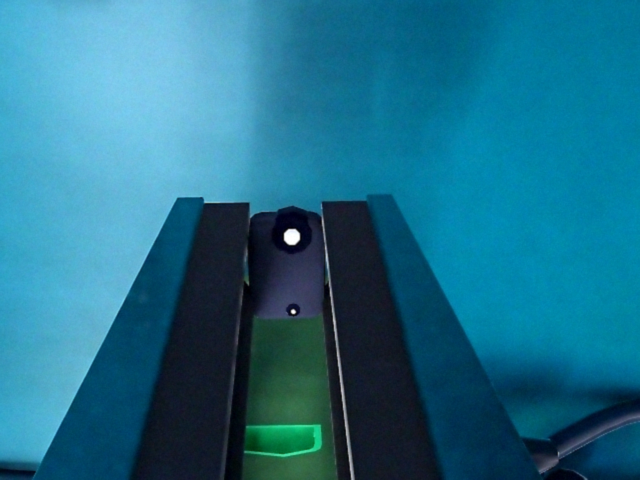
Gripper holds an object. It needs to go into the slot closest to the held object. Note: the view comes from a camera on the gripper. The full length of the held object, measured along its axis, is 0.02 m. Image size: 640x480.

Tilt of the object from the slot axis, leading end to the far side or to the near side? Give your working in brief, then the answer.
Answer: If it were straight, the object would be seen about 50° from end-on
It's seen about 63° from end-on
Its tail end leans 63 - 50 = 13° to the far side, so its leading end points to the near side
So: Near side

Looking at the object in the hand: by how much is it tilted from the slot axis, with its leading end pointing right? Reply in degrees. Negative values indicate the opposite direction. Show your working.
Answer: Leading end at (287, 315)
10 mm back along its center line: (287, 263)
If it were straight, that would be at (288, 269)
The difference has a component of 1.1 px left
At about 5.95 px/mm, that's 1.1 / 5.95 = 0.2 mm
Its tail end leans asin(0.2 / 10) = 1° that way, so its leading end points right
So: 1

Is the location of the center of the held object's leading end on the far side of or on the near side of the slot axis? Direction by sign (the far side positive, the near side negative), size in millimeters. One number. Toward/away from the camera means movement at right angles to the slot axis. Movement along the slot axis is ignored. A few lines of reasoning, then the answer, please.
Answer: Leading end at (287, 315), slot at (276, 440)
Gap along the axis ≈ 30.4 mm
Pushed straight in, it lands at (287, 432)
Its miss has a component of 7.9 px to the far side
Scale that way ≈ 4.01 px/mm
Offset = 7.9 / 4.01 = 2.0 mm
So: 2.0

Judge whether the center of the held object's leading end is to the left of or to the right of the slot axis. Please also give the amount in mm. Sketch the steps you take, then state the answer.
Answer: Leading end at (287, 315), slot at (276, 440)
Gap along the axis ≈ 30.4 mm
Pushed straight in, it lands at (287, 432)
Its miss has a component of 10.1 px right
Scale that way ≈ 5.06 px/mm
Offset = 10.1 / 5.06 = 2.0 mm
So: 2.0 mm right
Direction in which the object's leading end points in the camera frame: [0.00, 0.93, 0.36]
